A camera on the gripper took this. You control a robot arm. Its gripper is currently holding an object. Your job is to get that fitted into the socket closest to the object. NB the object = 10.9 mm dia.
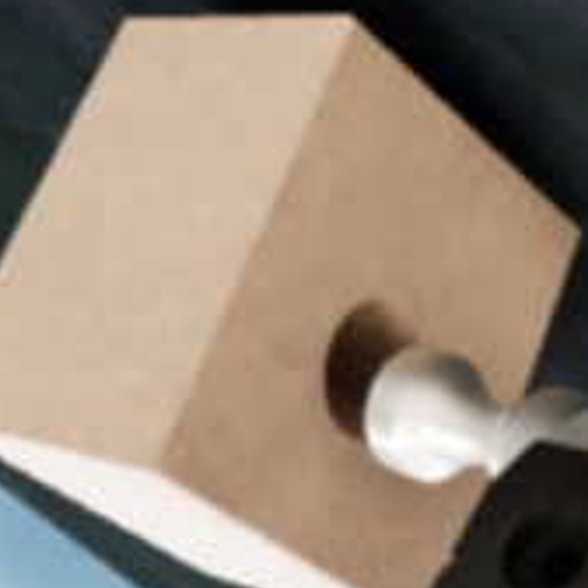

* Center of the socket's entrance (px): (373, 369)
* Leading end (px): (410, 406)
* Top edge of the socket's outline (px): (386, 298)
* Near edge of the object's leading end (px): (365, 398)
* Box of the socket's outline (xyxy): [324, 298, 420, 441]
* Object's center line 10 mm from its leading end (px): (489, 434)
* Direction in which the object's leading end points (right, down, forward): [-0.67, -0.04, 0.74]
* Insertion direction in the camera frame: [-0.74, 0.03, 0.67]
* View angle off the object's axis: 45 degrees
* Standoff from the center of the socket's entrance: 12.8 mm
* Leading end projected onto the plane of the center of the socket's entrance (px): (307, 387)
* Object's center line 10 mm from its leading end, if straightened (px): (498, 423)

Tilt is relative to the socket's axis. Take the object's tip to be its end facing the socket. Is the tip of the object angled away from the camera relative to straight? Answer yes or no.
yes

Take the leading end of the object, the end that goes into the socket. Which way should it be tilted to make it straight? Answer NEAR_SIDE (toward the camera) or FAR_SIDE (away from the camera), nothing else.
NEAR_SIDE

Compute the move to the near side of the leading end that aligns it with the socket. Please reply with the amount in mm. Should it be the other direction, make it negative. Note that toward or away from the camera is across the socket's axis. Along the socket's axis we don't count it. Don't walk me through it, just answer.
-8.5

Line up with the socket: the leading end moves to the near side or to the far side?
Far side

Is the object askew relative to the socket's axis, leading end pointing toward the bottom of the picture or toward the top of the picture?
Up

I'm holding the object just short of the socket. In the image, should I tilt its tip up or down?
Down
